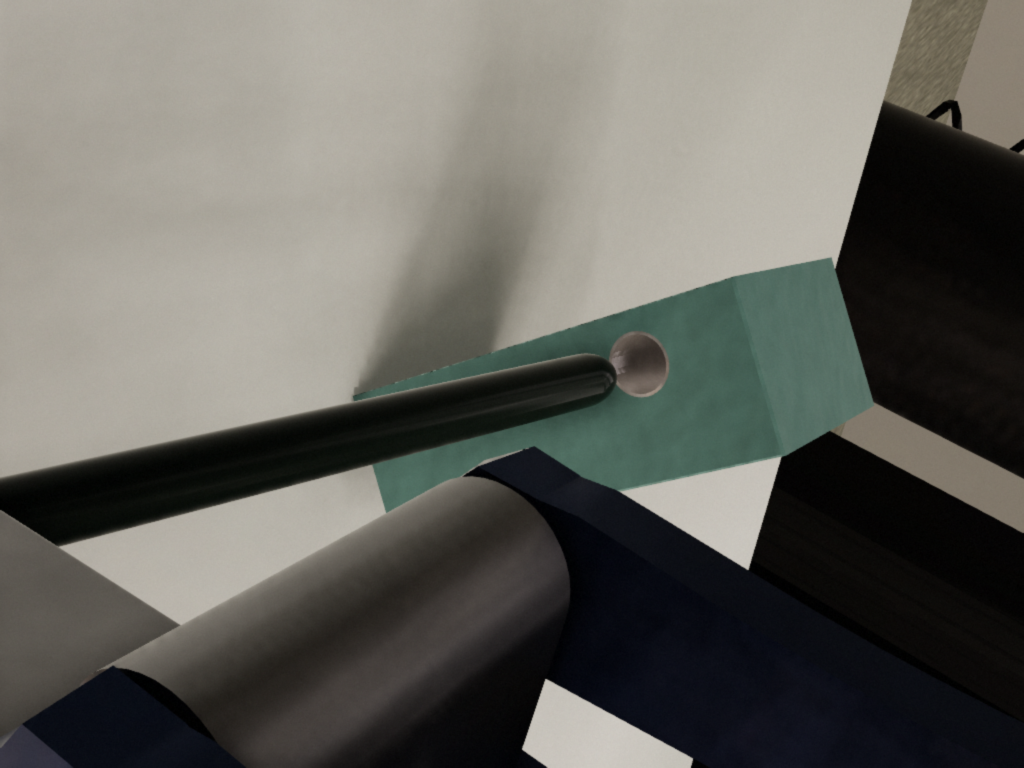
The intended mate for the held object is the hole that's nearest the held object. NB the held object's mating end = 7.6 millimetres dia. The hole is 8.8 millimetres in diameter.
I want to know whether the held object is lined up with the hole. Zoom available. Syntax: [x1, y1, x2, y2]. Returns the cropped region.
[480, 270, 680, 470]
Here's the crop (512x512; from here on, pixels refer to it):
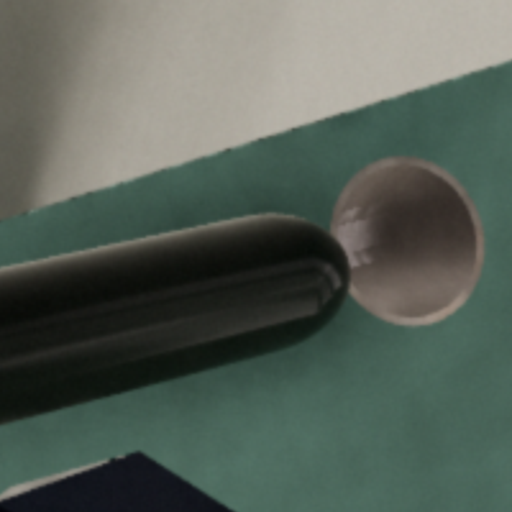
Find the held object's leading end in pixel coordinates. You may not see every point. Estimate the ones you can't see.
(331, 267)
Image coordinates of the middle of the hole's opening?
(406, 241)
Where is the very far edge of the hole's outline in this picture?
(341, 261)
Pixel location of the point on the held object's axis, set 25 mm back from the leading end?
(35, 337)
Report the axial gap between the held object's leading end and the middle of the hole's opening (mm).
5.4 mm
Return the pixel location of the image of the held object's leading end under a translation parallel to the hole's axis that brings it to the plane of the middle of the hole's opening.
(375, 254)
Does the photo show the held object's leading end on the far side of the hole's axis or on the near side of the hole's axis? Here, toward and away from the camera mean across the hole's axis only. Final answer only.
far side
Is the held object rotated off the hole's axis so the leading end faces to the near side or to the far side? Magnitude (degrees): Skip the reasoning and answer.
near side, 8°
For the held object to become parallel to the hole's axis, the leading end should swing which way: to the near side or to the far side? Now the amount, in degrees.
far side, 8°
